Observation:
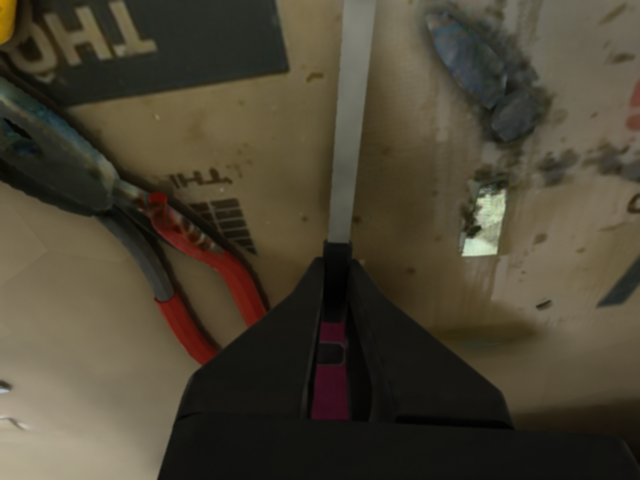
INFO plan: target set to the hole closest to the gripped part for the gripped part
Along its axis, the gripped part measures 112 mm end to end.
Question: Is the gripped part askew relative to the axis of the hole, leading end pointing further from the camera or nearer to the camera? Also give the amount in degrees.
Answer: 0°
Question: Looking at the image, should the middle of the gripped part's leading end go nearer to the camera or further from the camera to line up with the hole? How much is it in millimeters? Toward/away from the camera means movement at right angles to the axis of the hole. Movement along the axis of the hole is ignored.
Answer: Nearer, 2.1 mm
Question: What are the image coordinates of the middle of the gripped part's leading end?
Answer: (331, 318)
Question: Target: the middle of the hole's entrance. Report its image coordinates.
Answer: (328, 353)
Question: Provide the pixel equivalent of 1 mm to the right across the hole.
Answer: 2.5
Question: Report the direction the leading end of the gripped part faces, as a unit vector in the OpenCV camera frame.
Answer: [-0.04, 0.76, 0.65]
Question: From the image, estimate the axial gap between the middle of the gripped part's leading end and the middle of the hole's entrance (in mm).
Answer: 19.0 mm
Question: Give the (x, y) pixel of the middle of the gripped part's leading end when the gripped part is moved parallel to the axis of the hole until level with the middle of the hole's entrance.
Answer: (329, 348)
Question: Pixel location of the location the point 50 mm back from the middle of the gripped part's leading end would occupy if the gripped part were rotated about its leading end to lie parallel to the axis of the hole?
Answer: (338, 209)
